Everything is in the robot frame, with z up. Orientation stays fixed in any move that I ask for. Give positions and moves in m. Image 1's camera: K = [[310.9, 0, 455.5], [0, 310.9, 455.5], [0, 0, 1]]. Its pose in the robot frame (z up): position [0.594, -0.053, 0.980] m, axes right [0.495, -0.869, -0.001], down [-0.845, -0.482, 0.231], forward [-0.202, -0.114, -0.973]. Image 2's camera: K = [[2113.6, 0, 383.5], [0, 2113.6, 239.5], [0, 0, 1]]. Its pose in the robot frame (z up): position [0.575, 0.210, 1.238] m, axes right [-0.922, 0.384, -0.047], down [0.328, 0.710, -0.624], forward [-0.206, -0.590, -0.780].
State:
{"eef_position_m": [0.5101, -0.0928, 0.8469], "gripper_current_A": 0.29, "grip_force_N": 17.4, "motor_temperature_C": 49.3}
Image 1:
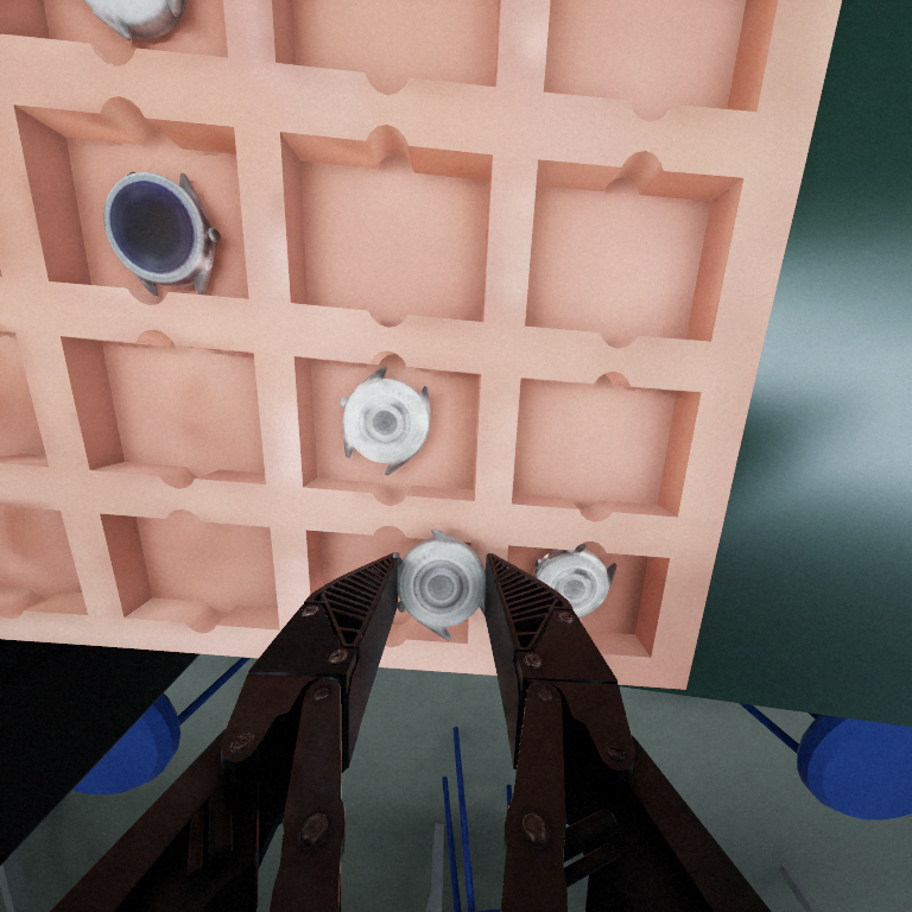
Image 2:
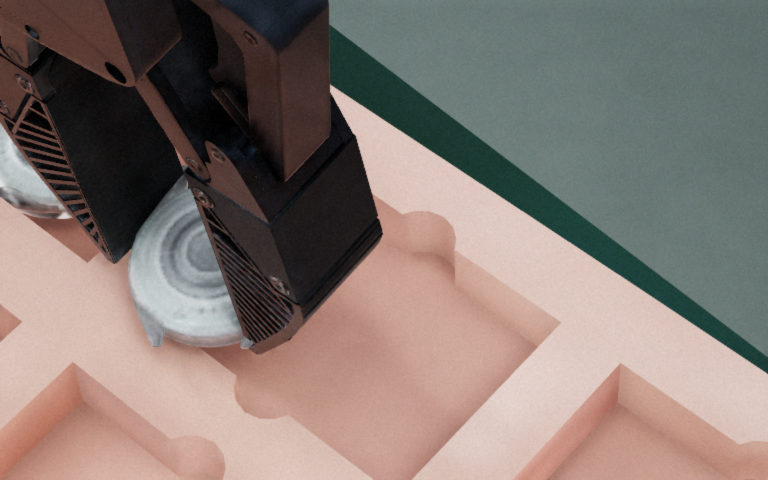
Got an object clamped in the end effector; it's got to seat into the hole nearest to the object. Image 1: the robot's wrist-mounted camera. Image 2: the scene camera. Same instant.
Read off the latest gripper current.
0.29 A

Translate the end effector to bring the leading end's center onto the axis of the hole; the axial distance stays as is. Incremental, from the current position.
[-0.0243, 0.0176, 0.0000]
